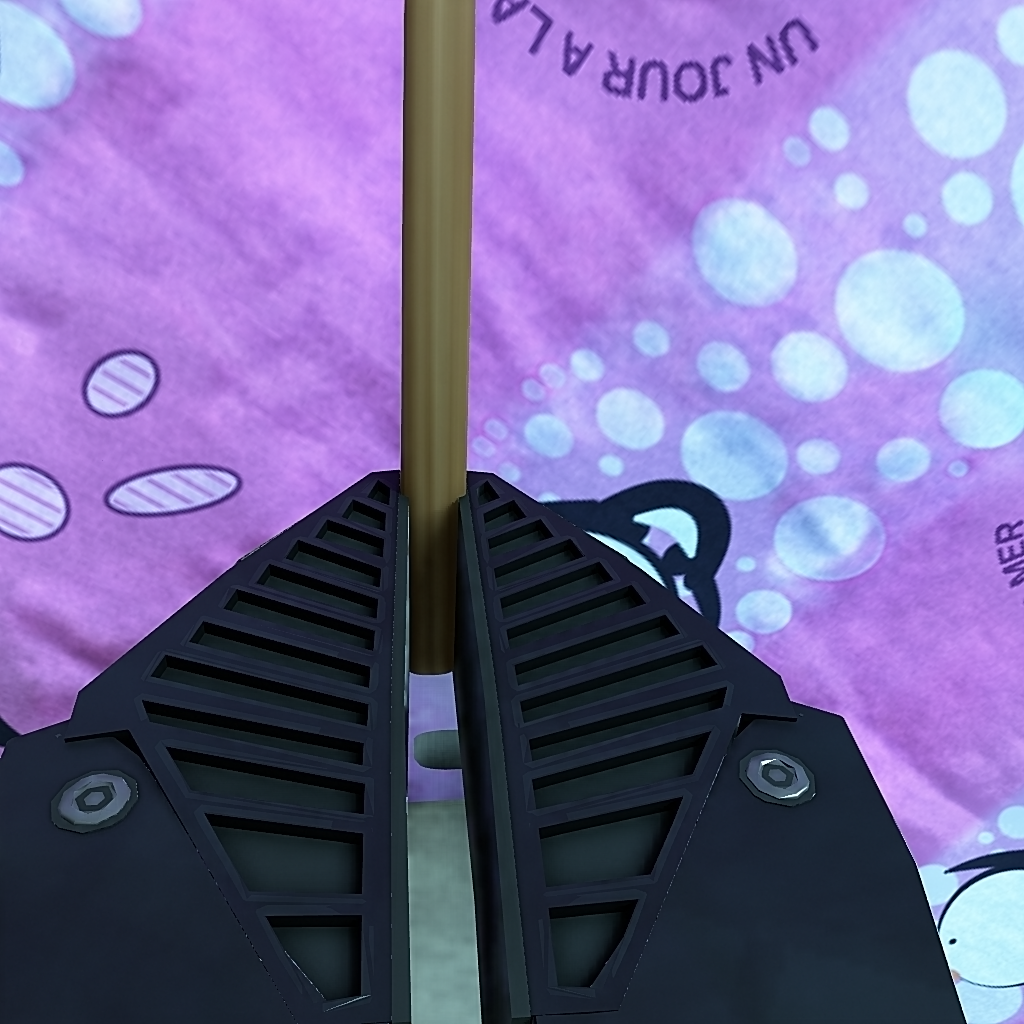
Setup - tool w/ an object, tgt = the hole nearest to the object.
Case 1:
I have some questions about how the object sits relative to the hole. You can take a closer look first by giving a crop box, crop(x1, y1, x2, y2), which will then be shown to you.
crop(310, 440, 660, 790)
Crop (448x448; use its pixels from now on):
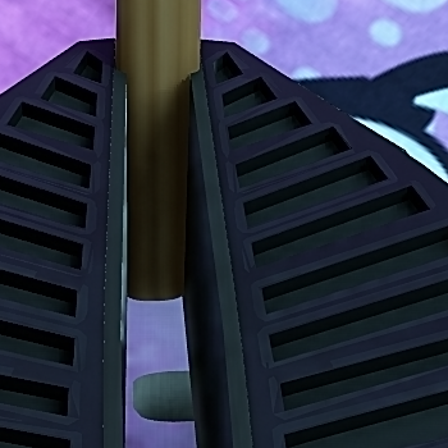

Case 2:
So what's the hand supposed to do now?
Swing the object's tail end 6 deg further from the camera, pivoting on its leading end. Move the object 2.9 mm to the right. Then guide it straight in.

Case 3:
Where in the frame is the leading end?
(154, 290)

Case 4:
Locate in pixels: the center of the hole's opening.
(182, 395)

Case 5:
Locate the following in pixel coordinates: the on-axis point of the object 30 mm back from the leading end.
(158, 18)

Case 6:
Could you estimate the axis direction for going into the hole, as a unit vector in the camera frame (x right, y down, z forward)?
[-0.04, 0.90, 0.43]

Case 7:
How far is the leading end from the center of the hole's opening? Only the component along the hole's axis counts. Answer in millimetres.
12.6 mm

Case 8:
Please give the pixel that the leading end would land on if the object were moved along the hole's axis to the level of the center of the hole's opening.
(154, 393)
